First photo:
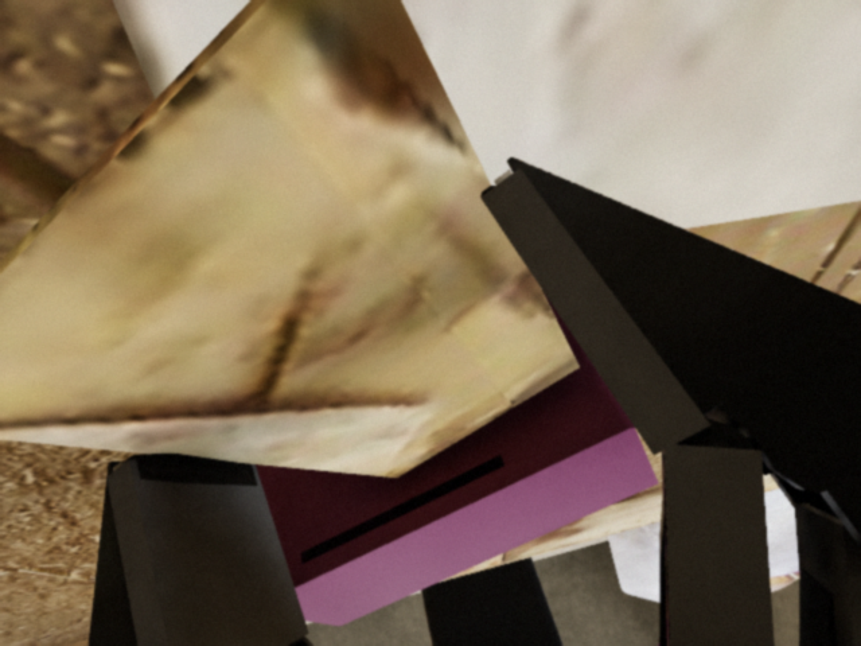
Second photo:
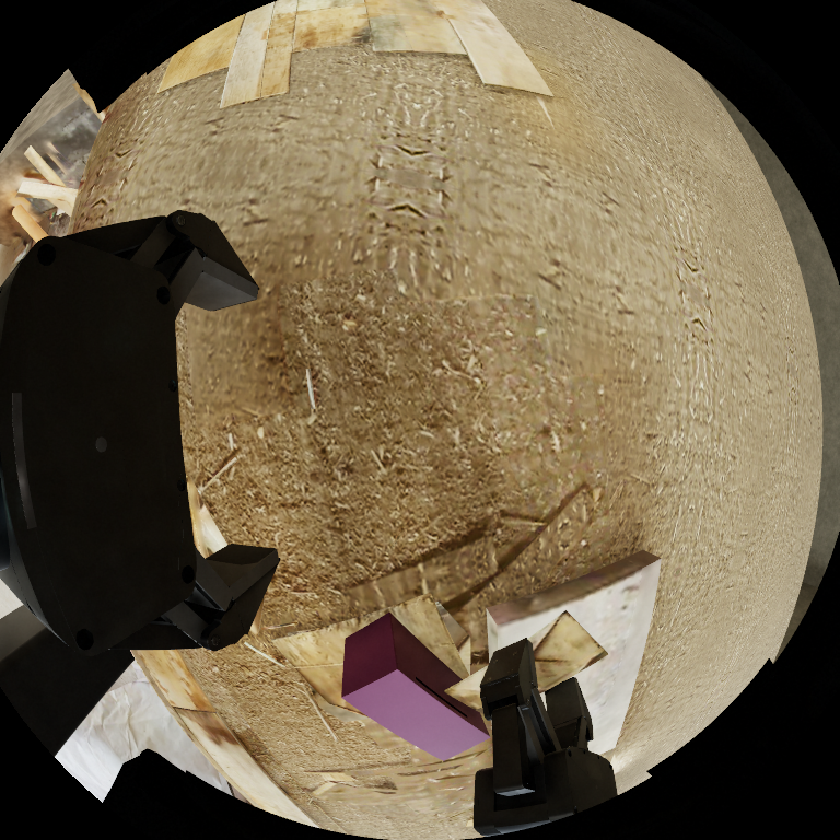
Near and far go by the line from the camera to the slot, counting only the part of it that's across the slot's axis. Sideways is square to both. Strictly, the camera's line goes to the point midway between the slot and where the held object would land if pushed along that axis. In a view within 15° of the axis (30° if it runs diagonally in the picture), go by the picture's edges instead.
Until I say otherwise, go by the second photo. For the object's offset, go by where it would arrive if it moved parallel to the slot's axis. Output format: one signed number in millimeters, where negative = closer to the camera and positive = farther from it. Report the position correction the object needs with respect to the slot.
-32.0
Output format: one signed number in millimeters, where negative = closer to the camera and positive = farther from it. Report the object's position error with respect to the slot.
32.0
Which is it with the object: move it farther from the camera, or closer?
Move it closer to the camera, 32.0 mm.
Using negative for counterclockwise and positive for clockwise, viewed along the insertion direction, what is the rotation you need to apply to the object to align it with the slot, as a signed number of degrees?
+2°
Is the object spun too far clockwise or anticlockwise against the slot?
anticlockwise
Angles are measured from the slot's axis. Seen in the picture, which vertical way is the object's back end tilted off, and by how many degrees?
Down, 5°
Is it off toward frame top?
No
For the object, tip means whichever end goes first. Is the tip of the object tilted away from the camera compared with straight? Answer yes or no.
yes
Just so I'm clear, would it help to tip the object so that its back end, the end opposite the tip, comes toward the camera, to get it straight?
No
